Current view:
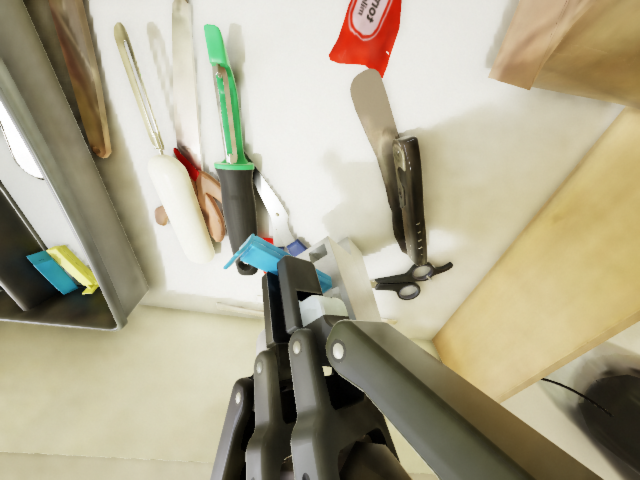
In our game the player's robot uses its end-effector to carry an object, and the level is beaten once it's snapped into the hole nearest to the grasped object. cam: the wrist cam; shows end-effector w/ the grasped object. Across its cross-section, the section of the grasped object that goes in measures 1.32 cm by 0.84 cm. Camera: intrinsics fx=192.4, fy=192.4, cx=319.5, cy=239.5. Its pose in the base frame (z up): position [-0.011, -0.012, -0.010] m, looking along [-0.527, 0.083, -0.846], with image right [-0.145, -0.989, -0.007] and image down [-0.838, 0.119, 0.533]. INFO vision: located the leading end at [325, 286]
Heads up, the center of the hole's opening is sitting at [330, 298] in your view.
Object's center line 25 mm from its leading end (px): [294, 271]
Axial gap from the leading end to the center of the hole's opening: 4.8 mm
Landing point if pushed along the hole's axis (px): [329, 288]
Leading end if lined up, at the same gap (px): [326, 297]
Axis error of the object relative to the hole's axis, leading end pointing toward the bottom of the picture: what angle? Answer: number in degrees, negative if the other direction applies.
1
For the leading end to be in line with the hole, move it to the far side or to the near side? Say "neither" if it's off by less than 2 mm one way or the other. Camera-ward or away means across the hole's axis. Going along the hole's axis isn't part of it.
Near side
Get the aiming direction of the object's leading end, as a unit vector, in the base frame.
[-0.76, -0.62, -0.17]
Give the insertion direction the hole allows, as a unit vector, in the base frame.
[-0.82, -0.45, -0.36]
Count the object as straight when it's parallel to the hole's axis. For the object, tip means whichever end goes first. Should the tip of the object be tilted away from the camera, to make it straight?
Yes
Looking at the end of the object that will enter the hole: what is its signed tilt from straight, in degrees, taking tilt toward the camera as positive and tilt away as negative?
15°
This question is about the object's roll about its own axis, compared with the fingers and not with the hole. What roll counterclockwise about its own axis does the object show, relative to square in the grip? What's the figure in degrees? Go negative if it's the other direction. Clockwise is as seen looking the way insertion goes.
0
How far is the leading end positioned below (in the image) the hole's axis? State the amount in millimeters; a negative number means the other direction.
-5.6
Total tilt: 15°
